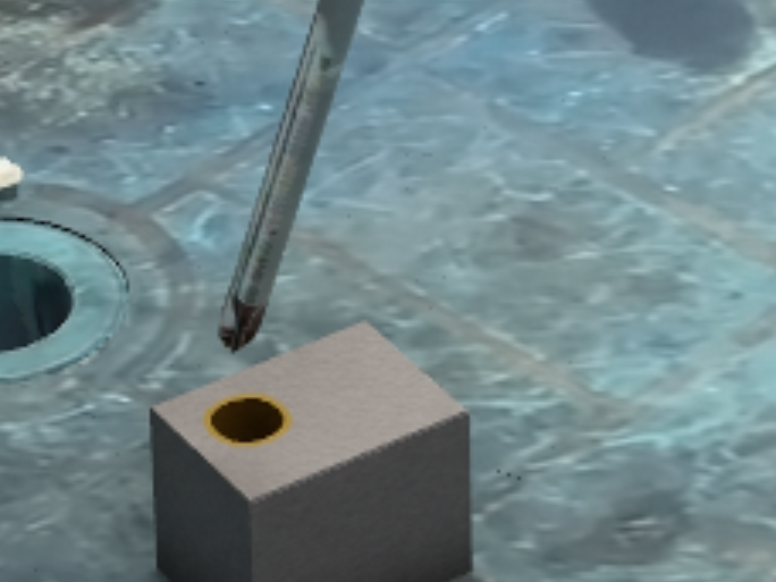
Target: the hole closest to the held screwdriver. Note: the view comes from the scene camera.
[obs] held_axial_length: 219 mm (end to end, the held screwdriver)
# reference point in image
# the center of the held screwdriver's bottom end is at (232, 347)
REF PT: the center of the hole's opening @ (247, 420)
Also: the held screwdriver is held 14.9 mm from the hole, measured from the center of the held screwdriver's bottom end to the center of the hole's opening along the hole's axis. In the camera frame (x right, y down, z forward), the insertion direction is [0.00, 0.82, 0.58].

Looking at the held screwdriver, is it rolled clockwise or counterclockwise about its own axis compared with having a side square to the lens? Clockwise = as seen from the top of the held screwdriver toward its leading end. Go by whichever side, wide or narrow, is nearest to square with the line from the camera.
clockwise
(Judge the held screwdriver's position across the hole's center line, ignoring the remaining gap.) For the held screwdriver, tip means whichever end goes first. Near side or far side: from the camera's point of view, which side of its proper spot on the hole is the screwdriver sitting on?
Near side
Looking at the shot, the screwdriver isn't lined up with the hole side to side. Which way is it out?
Left
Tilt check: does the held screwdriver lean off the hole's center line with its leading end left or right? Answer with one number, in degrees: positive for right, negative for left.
-12
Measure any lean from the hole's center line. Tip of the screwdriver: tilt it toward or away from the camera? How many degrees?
Toward, 16°
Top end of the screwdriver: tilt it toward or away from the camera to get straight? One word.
away
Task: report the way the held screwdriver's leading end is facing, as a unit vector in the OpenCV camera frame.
[-0.22, 0.62, 0.75]
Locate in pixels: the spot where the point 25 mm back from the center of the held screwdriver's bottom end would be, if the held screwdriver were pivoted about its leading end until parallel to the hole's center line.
(226, 204)
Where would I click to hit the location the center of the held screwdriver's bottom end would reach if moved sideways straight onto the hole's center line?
(244, 336)
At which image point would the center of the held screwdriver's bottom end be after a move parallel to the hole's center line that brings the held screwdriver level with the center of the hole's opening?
(235, 431)
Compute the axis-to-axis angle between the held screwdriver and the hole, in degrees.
20
